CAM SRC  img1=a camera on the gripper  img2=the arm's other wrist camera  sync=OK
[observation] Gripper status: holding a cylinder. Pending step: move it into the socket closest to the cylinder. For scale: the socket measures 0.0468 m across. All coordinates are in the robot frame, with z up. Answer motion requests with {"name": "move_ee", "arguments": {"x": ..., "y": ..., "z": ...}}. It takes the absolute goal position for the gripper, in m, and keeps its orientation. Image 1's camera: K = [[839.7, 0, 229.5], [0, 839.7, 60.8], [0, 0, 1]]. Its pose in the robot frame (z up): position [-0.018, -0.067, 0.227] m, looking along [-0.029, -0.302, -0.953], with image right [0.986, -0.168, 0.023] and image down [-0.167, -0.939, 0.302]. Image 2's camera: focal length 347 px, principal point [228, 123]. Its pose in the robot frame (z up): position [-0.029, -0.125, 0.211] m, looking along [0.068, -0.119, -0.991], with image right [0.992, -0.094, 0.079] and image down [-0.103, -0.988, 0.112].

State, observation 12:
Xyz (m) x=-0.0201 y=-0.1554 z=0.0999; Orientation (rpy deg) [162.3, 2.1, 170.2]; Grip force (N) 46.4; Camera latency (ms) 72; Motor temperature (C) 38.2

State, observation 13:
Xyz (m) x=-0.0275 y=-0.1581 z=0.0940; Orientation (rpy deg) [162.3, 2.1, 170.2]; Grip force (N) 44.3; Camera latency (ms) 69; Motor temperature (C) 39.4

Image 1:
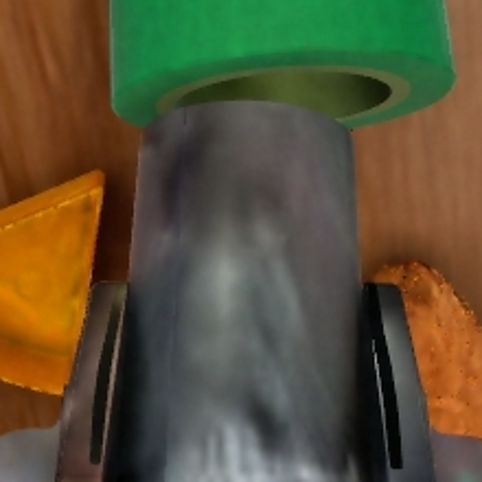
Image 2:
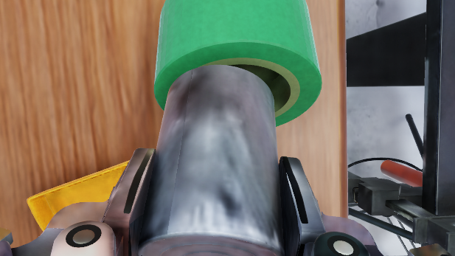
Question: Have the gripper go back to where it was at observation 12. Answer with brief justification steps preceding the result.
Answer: Now at x=-0.0275 y=-0.1581 z=0.0940
Move by x=0.0074 y=0.0027 z=0.0059
x: -0.0275 + 0.0074 = -0.0201
y: -0.1581 + 0.0027 = -0.1554
z: 0.0940 + 0.0059 = 0.0999
So: {"name": "move_ee", "arguments": {"x": -0.0201, "y": -0.1554, "z": 0.0999}}
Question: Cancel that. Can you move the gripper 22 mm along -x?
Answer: {"name": "move_ee", "arguments": {"x": -0.0495, "y": -0.1581, "z": 0.0940}}
